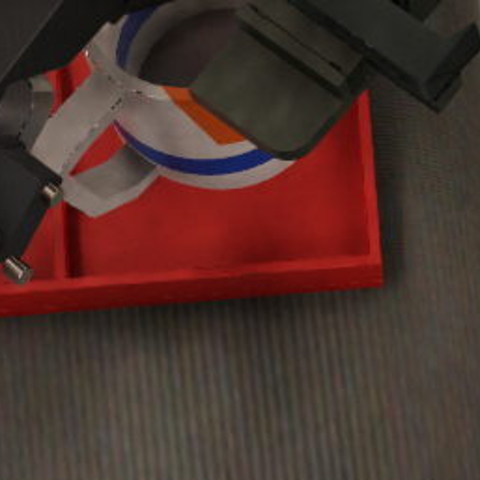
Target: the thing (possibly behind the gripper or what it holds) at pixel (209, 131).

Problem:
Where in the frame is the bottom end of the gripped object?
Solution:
(228, 99)
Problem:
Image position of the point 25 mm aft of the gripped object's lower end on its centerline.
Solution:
(212, 53)
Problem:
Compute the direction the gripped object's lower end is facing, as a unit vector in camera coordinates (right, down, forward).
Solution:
[0.11, 0.37, 0.92]
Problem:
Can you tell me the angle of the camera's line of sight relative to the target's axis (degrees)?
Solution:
28
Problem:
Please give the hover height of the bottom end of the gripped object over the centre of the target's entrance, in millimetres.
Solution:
34
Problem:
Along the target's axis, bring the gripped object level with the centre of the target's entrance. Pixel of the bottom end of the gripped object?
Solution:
(236, 162)
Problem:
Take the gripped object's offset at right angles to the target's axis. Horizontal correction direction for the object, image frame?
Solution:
left
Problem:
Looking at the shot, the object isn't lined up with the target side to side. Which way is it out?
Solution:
Right
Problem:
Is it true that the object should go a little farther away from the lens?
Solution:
Yes
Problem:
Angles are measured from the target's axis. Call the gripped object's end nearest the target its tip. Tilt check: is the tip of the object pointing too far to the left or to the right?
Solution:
right
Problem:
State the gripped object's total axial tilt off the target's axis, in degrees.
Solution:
5
